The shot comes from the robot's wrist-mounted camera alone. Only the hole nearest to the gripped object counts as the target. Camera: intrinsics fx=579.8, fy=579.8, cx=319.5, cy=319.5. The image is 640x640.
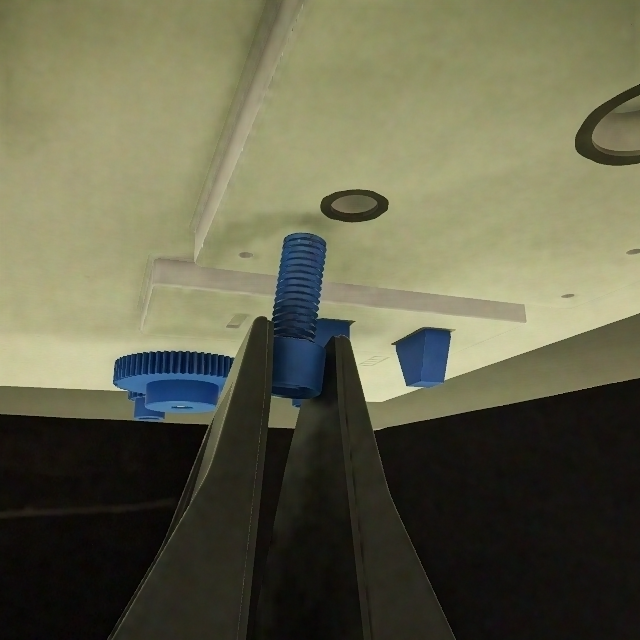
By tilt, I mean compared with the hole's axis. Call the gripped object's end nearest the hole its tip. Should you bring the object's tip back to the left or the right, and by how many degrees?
The left, 7.1°

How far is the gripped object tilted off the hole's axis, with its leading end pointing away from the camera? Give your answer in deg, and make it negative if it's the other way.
1.6

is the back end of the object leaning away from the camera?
no

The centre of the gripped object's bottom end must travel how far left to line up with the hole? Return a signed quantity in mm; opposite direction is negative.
-9.3

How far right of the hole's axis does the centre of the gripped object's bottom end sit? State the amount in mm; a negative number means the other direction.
-9.3

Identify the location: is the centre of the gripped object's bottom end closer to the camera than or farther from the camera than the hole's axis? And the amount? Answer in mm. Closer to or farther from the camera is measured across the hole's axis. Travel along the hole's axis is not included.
2.0 mm farther

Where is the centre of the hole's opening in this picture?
(354, 206)

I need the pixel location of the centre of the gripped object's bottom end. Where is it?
(305, 242)

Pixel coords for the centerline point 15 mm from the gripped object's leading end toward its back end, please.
(295, 318)

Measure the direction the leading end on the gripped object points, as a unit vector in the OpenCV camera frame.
[0.11, -0.94, 0.31]

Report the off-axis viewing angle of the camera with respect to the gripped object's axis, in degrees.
64.4

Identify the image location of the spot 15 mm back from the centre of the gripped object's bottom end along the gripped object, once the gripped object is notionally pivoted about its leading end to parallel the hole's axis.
(306, 319)

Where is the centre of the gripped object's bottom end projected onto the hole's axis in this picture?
(355, 236)

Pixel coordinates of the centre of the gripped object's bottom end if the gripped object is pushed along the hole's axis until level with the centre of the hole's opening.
(305, 213)

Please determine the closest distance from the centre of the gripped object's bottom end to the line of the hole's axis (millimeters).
9.5
